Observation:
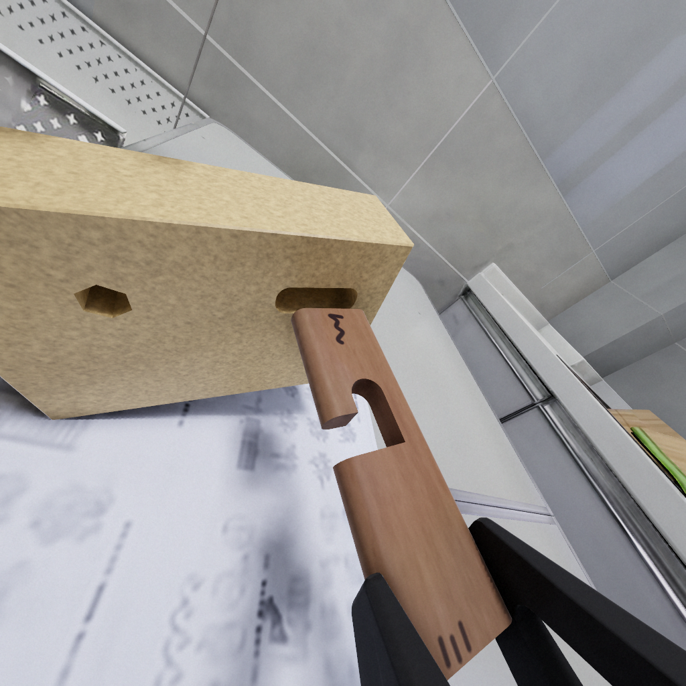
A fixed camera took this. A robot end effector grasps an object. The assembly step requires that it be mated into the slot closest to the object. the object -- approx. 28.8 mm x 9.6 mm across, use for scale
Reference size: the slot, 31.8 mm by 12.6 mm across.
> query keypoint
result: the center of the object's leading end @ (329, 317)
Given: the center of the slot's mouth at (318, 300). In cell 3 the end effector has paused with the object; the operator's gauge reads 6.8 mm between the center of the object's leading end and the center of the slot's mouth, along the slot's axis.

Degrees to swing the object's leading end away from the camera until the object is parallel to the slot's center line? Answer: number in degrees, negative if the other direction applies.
+1
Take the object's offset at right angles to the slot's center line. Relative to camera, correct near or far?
Near
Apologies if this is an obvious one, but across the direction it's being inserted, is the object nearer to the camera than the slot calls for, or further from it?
further
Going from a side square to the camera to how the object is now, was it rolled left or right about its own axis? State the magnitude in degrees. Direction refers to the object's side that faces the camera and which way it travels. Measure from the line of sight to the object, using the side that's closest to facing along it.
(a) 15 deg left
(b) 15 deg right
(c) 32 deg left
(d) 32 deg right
d
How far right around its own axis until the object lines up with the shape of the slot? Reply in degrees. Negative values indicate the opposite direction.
-3
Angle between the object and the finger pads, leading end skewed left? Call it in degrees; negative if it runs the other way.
0
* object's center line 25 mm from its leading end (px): (351, 375)
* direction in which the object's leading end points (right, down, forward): [-0.31, -0.79, 0.52]
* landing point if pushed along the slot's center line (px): (324, 304)
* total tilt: 1 deg
